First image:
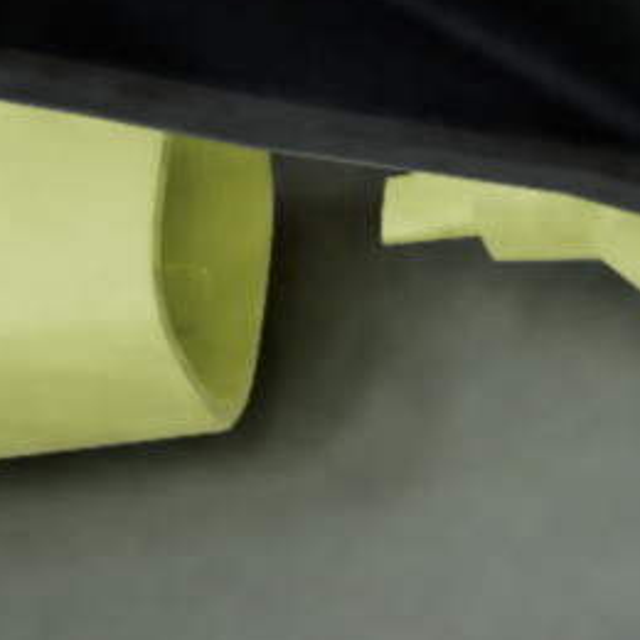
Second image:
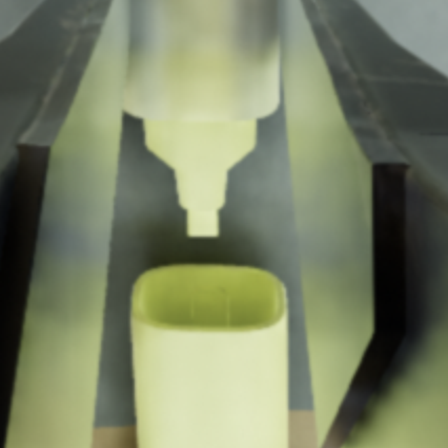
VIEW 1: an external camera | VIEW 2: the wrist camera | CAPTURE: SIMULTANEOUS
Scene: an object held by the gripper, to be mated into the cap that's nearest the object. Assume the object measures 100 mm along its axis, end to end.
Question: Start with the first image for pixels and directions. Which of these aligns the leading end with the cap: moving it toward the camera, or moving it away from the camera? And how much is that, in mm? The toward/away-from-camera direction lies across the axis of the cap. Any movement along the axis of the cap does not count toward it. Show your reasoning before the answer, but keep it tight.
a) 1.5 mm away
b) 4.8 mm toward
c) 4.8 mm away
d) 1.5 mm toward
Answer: The first image: leading end at (386, 211), cap at (216, 222)
The second image: leading end at (202, 234), cap at (208, 296)
Let g be the gap along the axis, d the offset away from the first image's camera, and s the offset downward in the first image
s ≈ 0.6 mm
In the first image it looks 9.4 mm out along the axis: 0.94 g + 0.34 d = 9.4
In the second image it looks -0.5 mm across the axis (right is positive): -0.64 d + 0.77 s = -0.5
Solving: g = 9.5 mm, d = 1.5 mm
=> d
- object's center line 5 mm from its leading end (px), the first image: (471, 199)
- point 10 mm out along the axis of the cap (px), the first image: (387, 199)
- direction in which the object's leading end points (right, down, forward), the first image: [-0.99, 0.13, 0.10]
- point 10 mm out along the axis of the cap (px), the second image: (206, 237)
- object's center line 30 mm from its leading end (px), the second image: (198, 51)
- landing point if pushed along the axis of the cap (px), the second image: (204, 289)
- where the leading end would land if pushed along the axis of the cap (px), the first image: (227, 232)

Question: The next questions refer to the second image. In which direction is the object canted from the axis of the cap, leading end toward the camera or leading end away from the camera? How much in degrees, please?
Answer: away, 1°
